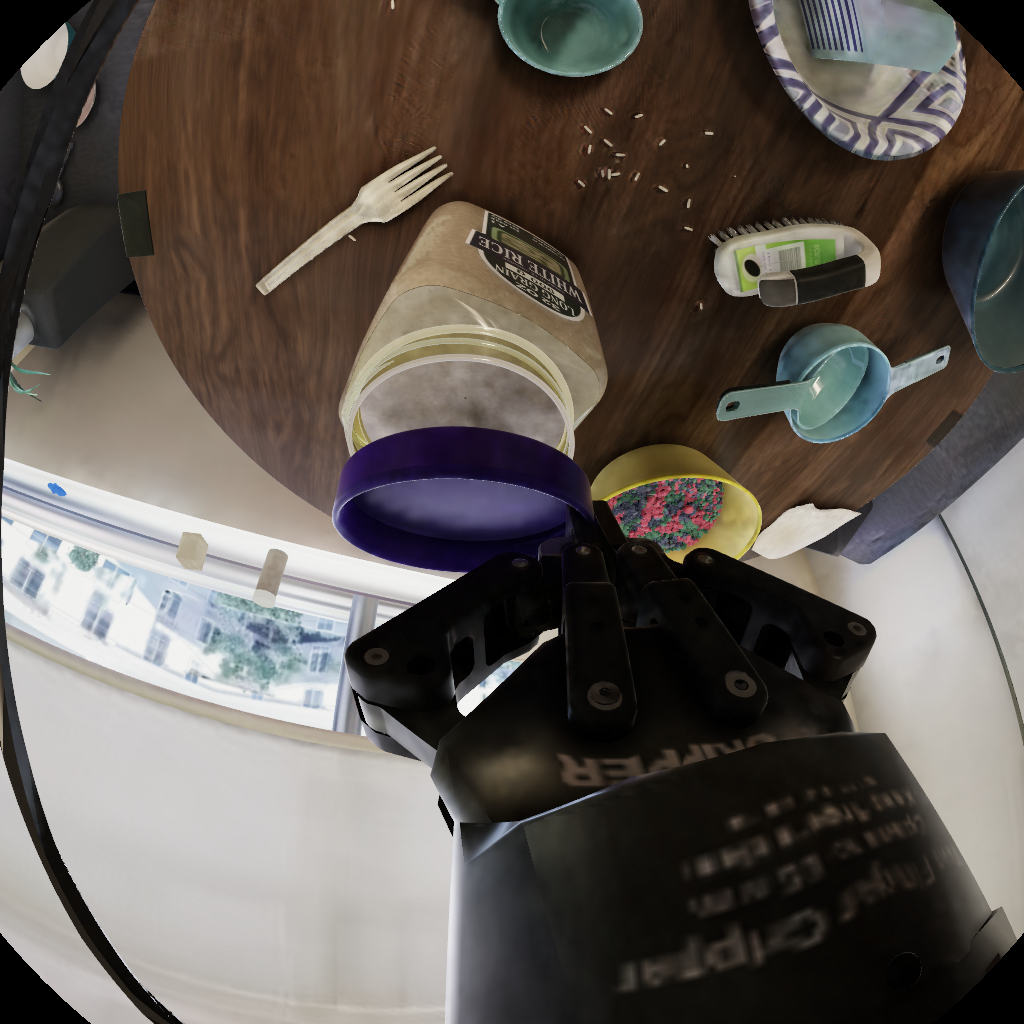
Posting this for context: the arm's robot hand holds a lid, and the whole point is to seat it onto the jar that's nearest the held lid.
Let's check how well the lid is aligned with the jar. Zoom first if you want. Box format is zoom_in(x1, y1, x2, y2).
zoom_in(200, 200, 610, 610)
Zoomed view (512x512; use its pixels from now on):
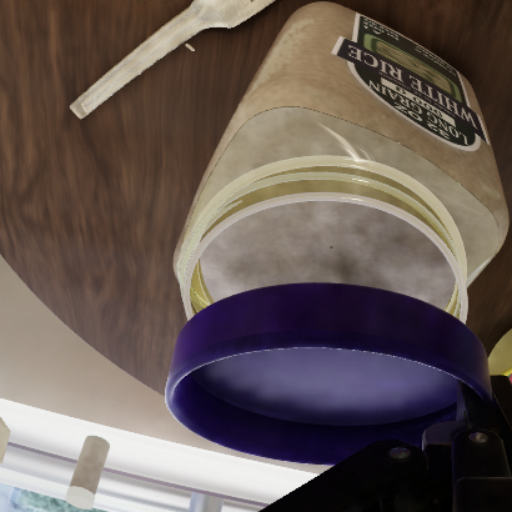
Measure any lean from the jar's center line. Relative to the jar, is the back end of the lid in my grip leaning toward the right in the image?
Yes
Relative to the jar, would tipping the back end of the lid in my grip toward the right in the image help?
No
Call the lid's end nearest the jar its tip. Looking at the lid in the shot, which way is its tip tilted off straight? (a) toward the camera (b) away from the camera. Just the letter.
a
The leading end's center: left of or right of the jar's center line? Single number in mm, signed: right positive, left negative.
4.2
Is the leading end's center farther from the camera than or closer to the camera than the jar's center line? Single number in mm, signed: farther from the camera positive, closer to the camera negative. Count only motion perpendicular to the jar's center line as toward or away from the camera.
7.6
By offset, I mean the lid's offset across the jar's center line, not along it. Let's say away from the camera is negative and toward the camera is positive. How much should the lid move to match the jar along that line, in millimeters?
+7.6 mm
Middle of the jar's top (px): [323, 315]
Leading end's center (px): [331, 367]
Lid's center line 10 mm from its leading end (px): [330, 398]
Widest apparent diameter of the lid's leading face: 312 px
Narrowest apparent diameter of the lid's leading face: 141 px
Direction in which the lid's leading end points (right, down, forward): [0.00, -0.92, 0.40]
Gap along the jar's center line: 13.8 mm
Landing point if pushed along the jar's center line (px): [334, 334]
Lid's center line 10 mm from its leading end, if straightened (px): [329, 394]
